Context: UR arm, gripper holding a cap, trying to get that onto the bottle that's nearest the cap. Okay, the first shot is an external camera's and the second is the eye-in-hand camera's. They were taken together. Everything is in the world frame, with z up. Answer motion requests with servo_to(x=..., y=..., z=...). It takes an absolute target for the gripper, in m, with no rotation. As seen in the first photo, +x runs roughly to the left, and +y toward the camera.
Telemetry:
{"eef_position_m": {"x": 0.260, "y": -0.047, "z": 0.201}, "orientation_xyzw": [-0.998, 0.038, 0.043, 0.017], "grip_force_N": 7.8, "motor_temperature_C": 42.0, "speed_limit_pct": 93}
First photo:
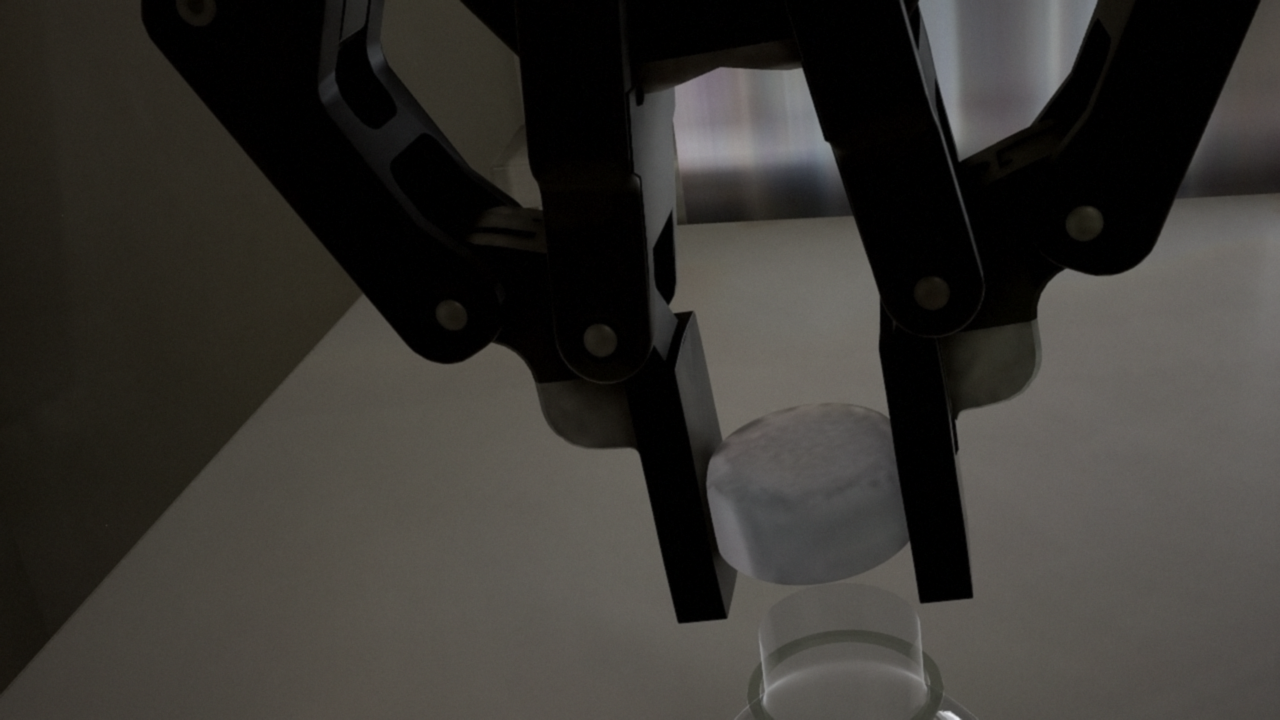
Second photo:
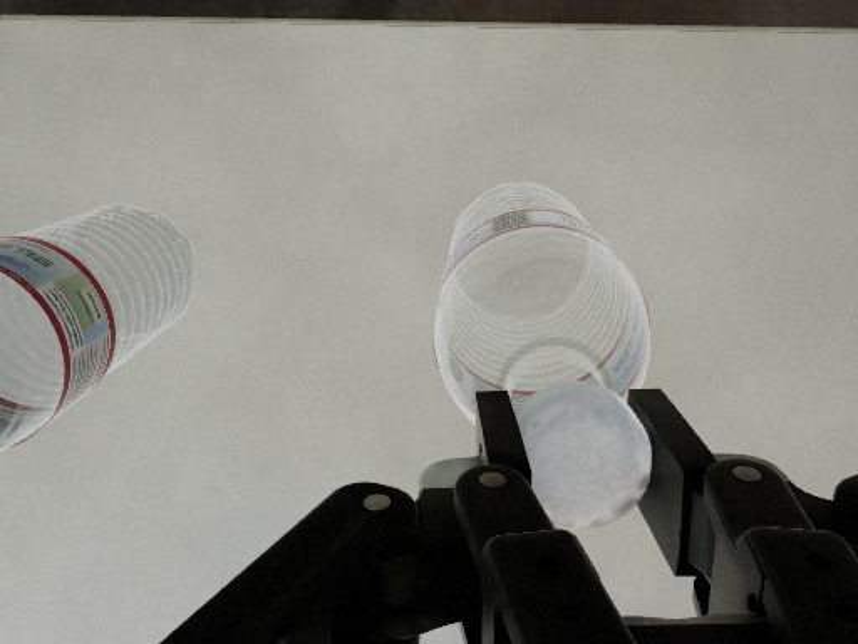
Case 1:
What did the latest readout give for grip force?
7.8 N
